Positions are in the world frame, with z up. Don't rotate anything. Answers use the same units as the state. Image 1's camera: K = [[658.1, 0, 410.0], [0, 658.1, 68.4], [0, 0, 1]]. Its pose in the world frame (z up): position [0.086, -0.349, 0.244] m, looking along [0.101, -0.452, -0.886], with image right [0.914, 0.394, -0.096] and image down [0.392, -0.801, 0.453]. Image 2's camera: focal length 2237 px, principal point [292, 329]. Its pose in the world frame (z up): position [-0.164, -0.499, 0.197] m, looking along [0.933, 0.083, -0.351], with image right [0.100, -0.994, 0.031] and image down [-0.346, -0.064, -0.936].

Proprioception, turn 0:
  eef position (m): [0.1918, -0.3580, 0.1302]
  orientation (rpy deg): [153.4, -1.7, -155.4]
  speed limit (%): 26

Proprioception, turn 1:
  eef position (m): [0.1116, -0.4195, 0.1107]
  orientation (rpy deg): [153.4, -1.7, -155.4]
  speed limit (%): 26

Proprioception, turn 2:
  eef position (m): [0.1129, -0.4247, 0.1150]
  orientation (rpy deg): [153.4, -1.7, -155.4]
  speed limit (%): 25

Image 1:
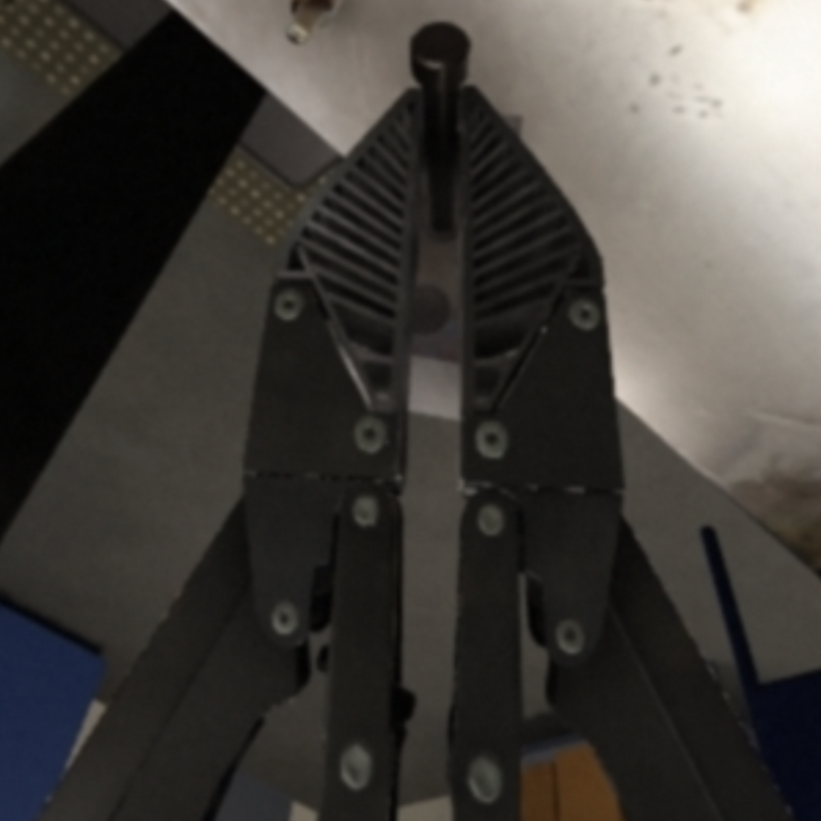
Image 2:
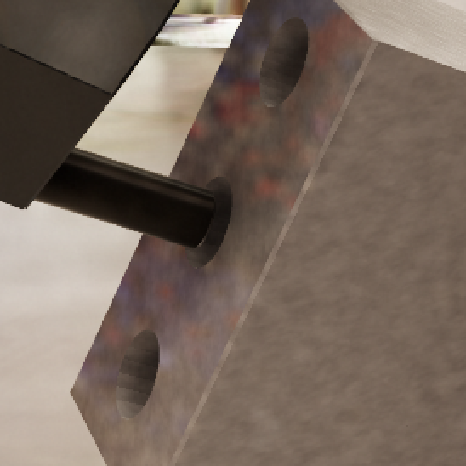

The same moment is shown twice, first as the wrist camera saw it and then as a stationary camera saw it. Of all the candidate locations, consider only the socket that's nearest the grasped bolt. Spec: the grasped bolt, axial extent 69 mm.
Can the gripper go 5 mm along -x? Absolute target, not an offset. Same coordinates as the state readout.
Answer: [0.1079, -0.4247, 0.1150]

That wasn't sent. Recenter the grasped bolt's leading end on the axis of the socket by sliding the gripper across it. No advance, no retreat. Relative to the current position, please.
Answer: [-0.0001, 0.0000, 0.0000]
